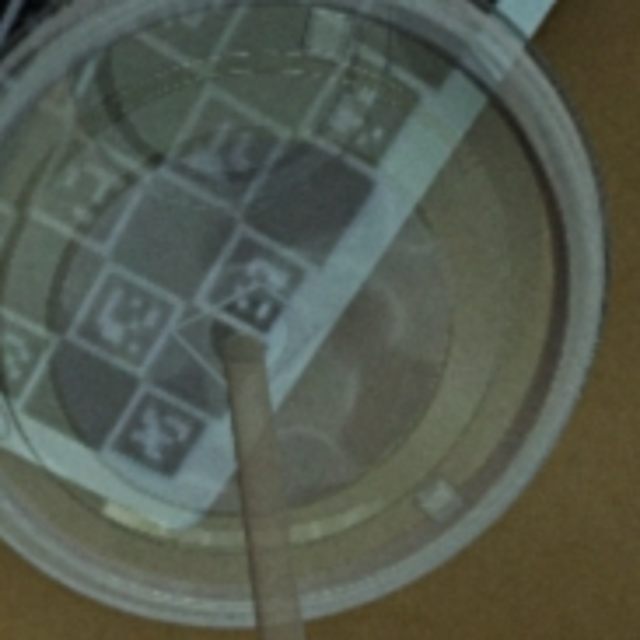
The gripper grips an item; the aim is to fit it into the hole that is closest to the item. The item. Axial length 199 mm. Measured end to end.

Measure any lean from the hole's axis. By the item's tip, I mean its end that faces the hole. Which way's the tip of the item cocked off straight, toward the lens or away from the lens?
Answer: Toward

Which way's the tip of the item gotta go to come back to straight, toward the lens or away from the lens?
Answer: Away

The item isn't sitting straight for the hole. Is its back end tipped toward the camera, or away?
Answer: Away
